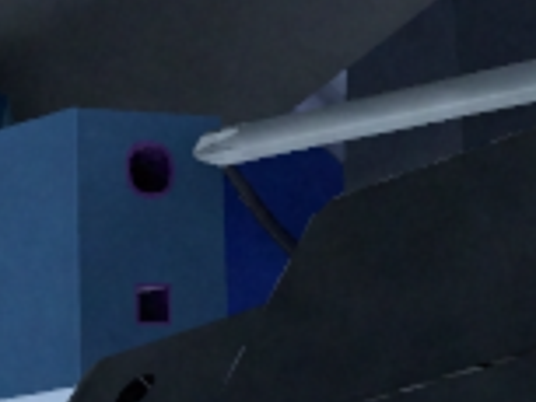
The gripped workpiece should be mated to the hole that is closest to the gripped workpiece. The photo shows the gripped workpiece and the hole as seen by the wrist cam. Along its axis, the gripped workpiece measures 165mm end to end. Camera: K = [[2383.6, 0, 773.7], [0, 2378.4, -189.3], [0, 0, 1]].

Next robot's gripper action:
It's lined up and straight, so guide it straight in.
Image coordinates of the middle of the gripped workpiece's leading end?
(197, 152)
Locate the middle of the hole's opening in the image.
(150, 169)
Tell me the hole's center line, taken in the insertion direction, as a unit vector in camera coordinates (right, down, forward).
[-0.75, 0.25, 0.62]
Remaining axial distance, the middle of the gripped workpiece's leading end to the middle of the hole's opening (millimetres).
10.7 mm
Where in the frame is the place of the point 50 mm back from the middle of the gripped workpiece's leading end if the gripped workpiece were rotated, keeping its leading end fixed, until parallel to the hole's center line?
(477, 76)
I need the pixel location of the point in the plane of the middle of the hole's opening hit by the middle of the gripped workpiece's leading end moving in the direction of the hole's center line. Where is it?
(145, 166)
